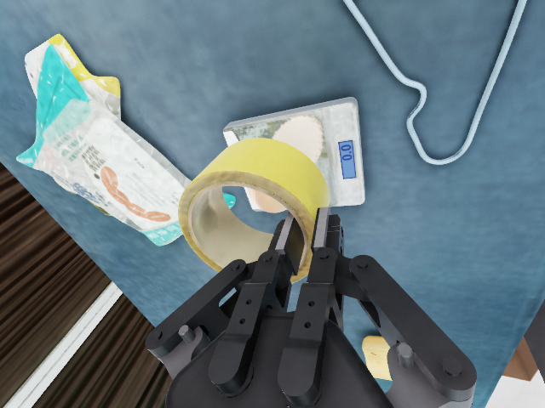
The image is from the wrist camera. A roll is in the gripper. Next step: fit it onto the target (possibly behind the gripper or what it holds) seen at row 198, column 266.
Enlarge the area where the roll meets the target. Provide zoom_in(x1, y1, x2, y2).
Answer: zoom_in(150, 100, 330, 280)
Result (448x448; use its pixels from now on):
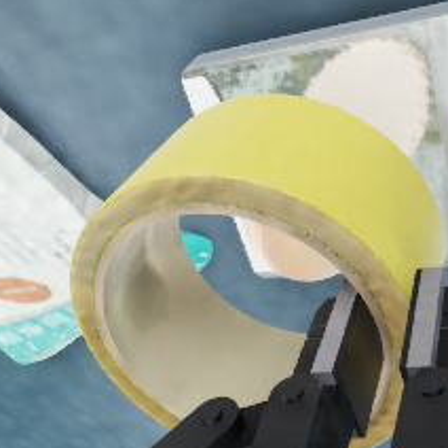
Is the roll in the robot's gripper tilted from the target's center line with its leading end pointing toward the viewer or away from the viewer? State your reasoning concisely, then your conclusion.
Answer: If it were straight, the roll would be seen about 41° from end-on
It's seen about 37° from end-on
Its tail end leans 41 - 37 = 4° toward the viewer, so its leading end points away from the viewer
Answer: Away
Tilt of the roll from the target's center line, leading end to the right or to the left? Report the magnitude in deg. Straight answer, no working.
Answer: 2° right
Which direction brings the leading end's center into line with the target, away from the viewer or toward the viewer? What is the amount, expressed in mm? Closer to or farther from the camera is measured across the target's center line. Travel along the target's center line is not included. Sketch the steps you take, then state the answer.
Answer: Leading end at (291, 240), target at (290, 244)
Gap along the axis ≈ 4.3 mm
Pushed straight on, it lands at (294, 232)
Its miss has a component of 13.1 px toward the viewer
Scale that way ≈ 2.22 px/mm
Offset = 13.1 / 2.22 = 5.9 mm
Answer: 5.9 mm away
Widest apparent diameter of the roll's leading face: 307 px
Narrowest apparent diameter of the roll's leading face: 247 px
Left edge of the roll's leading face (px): (153, 173)
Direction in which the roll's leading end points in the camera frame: [0.27, -0.56, 0.79]
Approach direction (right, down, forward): [0.26, -0.61, 0.75]
